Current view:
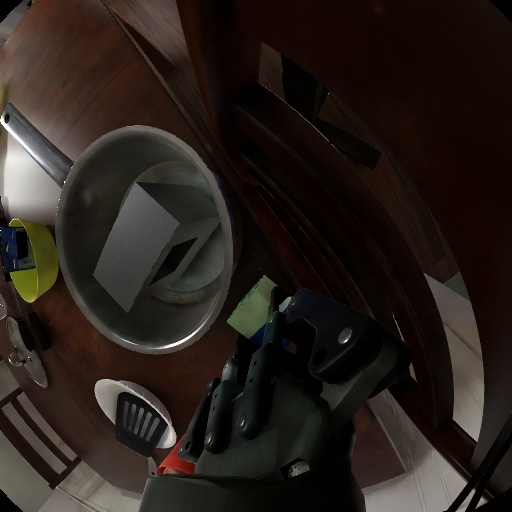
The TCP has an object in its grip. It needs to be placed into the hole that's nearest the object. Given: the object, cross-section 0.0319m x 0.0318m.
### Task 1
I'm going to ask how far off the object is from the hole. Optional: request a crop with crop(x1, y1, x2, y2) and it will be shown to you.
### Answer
crop(120, 110, 340, 330)
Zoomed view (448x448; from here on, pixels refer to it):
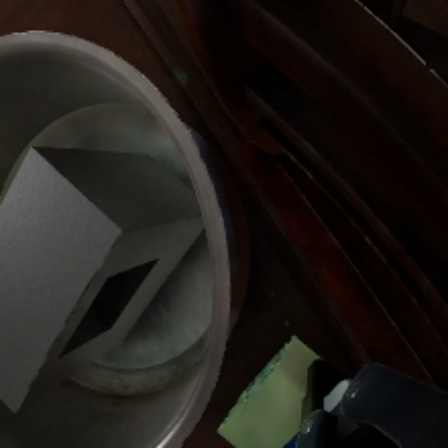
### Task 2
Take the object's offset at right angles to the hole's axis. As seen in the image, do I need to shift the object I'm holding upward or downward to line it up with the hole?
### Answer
downward
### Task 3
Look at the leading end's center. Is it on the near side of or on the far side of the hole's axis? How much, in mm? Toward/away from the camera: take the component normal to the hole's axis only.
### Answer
Can't tell exactly from this view: somewhere between 5.0 mm to the near side and 8.0 mm to the far side. I'd look again from closer, or from another side.
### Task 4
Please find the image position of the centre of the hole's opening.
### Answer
x=109, y=306
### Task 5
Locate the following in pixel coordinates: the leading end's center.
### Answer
x=256, y=381
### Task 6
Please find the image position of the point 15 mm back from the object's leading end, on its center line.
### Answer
x=290, y=409
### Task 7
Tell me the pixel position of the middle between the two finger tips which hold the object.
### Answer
x=305, y=410
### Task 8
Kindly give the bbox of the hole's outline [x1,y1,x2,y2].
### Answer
[57, 257, 160, 359]
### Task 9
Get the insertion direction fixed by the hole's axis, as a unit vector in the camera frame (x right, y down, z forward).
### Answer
[-0.76, -0.65, 0.00]
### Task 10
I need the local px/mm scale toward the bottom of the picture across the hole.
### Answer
2.9
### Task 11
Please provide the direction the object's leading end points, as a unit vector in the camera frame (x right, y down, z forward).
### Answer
[-0.77, -0.64, 0.00]
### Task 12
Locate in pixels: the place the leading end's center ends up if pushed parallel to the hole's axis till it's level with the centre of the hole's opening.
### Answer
x=138, y=278
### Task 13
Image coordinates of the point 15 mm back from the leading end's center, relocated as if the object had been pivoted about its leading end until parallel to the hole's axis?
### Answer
x=289, y=409
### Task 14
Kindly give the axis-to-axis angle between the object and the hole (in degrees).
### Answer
1 degree
